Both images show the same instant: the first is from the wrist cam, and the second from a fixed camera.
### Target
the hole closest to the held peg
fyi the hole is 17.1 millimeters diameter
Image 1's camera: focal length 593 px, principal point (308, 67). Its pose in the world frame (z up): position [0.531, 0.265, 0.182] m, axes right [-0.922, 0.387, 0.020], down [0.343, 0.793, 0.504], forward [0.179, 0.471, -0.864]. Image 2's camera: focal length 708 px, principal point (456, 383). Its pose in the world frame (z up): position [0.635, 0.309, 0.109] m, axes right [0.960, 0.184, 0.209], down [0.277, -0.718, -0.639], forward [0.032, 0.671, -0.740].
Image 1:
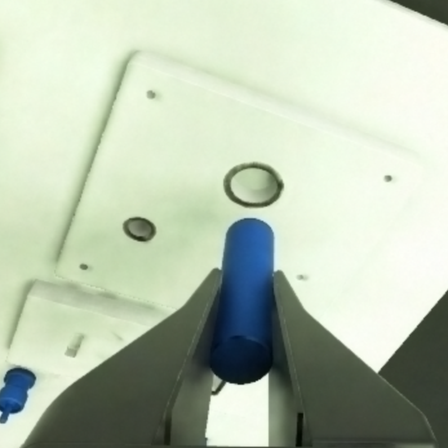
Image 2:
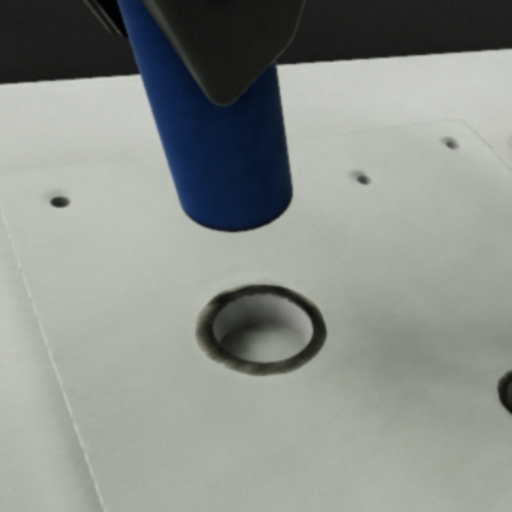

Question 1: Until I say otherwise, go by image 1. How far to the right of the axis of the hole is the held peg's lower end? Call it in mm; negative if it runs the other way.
0.3

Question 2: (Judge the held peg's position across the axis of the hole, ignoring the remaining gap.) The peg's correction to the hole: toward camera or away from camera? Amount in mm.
Away from camera, 4.8 mm.

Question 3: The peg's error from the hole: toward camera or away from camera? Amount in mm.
Toward camera, 4.8 mm.

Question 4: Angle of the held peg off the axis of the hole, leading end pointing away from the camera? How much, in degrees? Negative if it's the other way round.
10

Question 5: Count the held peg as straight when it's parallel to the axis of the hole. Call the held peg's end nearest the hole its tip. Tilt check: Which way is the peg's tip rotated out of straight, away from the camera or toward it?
The tip is rotated 10° away from the camera.
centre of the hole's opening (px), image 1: (253, 186)
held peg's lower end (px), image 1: (250, 237)
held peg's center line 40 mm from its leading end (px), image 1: (243, 333)
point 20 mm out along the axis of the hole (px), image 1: (250, 226)
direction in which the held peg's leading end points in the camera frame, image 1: [-0.05, -0.35, 0.94]
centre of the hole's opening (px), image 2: (263, 326)
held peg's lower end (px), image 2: (237, 195)
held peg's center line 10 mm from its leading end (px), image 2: (224, 136)
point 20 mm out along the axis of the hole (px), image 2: (264, 237)
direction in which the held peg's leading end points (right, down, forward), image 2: [-0.09, 0.55, 0.83]
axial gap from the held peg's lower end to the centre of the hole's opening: 29.6 mm
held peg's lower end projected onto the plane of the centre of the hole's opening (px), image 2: (240, 337)
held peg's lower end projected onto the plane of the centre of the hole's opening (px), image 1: (255, 176)

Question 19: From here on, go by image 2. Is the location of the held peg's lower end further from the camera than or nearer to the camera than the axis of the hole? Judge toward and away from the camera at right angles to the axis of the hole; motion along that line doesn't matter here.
nearer

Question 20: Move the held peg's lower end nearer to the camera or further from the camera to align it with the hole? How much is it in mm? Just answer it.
further, 2.8 mm

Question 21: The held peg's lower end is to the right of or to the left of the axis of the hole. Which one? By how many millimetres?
left, 3.9 mm

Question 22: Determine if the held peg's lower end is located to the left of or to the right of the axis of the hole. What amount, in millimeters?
left, 3.9 mm
